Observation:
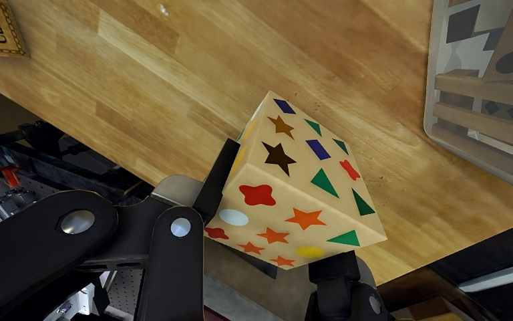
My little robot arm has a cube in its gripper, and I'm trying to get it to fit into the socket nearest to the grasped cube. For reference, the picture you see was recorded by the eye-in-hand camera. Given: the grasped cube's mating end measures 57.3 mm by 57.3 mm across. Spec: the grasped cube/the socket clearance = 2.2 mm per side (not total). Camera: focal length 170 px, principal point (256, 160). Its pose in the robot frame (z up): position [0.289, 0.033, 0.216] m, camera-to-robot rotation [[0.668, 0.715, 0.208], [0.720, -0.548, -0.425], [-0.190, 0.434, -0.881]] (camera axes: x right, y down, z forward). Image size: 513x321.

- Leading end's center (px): (252, 206)
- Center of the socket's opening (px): (247, 216)
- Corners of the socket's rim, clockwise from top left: (227, 171), (282, 210), (276, 281), (190, 225)
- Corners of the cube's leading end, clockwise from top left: (226, 156), (288, 190), (286, 271), (190, 231)
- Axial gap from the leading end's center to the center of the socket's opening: 19.0 mm
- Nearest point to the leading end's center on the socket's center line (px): (262, 201)
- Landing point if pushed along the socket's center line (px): (236, 221)
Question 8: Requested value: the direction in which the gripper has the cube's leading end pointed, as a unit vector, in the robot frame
[0.22, -0.95, -0.21]
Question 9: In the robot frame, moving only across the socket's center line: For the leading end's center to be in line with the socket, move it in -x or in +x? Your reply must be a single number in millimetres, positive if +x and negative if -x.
6.5
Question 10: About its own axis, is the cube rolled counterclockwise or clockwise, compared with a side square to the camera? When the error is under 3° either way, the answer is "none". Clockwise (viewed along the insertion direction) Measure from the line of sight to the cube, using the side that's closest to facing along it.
Counterclockwise
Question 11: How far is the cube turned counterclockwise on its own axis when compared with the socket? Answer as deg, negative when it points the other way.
9
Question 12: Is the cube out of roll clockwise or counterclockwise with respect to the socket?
Counterclockwise
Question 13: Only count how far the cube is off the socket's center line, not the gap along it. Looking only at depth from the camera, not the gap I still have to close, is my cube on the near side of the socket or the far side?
It's on the near side.
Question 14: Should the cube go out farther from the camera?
Yes
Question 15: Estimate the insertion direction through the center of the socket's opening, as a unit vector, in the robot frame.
[0.20, -0.98, 0.00]
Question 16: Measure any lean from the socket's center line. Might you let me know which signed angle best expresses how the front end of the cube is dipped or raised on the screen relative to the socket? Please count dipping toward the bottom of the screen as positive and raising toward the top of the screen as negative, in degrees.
-3°
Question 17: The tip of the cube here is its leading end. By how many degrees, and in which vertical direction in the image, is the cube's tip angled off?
3° up
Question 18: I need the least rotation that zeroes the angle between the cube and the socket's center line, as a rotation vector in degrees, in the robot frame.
[-12, -2, -1]
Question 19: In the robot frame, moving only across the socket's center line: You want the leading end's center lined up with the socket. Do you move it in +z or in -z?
-z
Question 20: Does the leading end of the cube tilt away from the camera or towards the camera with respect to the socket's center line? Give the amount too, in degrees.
12° away
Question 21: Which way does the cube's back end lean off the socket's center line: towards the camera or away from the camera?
Towards
